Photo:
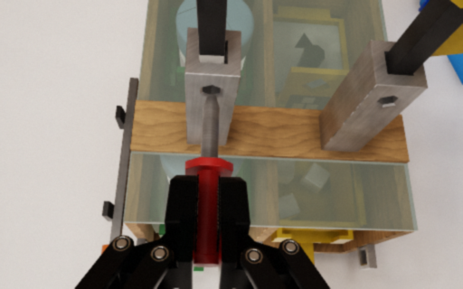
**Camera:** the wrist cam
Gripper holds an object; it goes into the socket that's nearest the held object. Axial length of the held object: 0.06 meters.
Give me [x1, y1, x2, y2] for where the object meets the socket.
[160, 50, 280, 170]
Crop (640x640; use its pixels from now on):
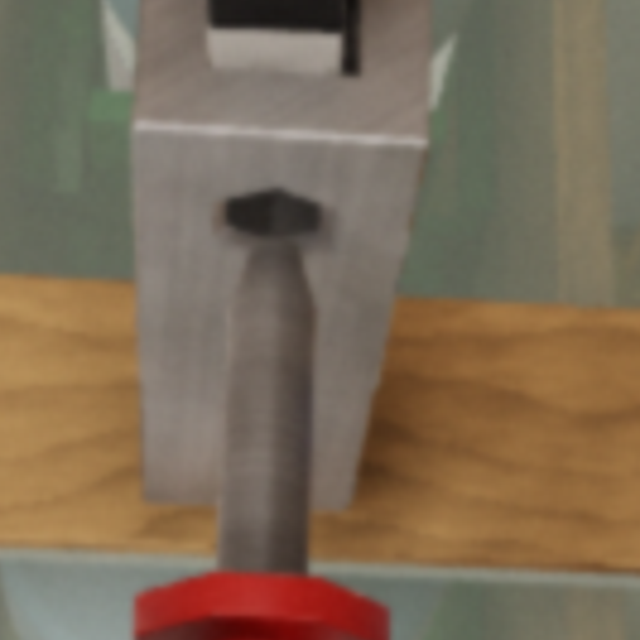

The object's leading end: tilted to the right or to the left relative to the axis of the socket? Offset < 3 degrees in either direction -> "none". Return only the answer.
none

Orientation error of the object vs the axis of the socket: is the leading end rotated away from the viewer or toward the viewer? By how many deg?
Away, 0.7 degrees

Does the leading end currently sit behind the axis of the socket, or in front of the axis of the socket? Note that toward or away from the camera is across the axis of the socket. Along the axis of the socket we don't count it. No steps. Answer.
In front

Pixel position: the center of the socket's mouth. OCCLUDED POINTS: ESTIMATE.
(273, 222)

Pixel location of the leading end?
(275, 246)

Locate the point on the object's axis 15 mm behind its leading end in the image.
(267, 444)

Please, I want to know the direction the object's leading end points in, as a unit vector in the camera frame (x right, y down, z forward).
[0.02, -0.92, 0.38]

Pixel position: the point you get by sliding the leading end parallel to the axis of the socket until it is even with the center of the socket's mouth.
(277, 189)

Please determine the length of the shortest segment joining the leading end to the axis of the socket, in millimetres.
4.7 mm
